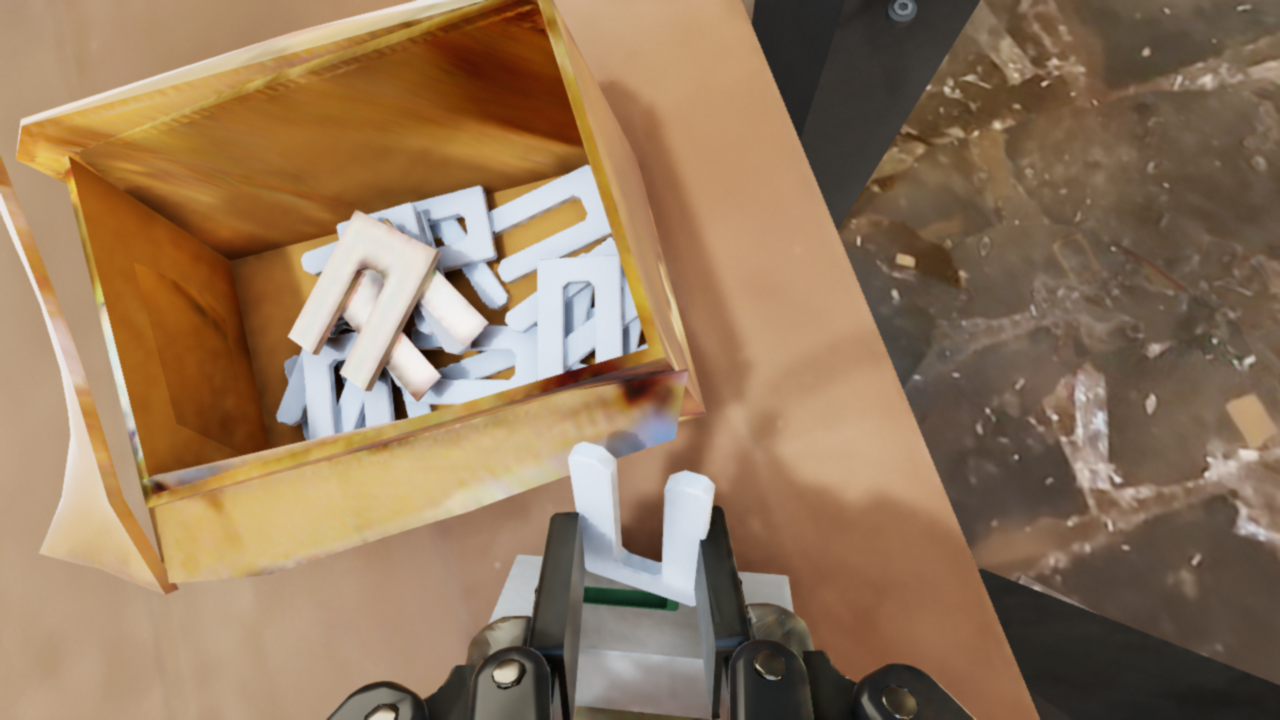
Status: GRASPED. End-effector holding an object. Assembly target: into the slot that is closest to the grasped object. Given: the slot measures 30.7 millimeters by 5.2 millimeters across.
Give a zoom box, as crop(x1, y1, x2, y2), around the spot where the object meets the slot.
crop(480, 310, 890, 720)
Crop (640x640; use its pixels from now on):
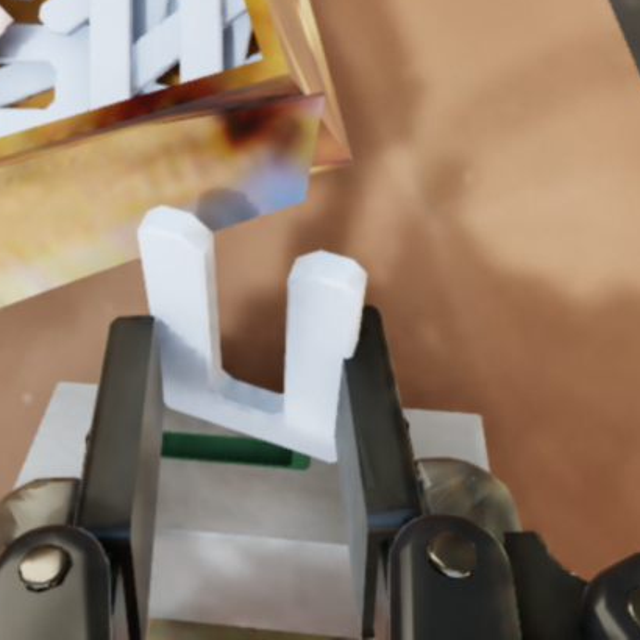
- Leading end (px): (252, 423)
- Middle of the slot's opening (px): (208, 448)
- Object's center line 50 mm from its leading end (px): (249, 243)
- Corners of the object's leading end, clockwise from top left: (173, 383), (344, 440), (337, 466), (163, 407)
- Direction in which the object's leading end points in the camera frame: [0.01, 0.72, 0.70]
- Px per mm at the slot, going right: 5.5
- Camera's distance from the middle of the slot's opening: 18.1 cm
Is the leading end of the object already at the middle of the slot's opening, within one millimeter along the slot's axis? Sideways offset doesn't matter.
No
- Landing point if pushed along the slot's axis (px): (253, 496)
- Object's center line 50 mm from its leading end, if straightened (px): (250, 159)
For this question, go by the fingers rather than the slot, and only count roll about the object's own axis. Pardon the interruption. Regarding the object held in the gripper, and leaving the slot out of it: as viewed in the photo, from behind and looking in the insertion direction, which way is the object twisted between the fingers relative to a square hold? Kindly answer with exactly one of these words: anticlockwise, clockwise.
clockwise
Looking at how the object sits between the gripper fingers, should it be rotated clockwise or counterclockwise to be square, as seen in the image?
Counterclockwise
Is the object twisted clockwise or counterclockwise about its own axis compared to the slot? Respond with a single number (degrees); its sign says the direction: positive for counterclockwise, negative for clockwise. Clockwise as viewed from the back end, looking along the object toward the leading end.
-13
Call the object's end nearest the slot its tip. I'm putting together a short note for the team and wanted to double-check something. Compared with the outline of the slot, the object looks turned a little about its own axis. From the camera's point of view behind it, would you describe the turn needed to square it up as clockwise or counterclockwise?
Counterclockwise
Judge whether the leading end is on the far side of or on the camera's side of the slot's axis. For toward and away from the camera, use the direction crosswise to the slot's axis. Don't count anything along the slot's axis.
Camera's side
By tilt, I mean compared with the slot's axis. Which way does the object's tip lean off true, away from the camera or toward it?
Away
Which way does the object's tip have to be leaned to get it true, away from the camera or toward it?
Toward
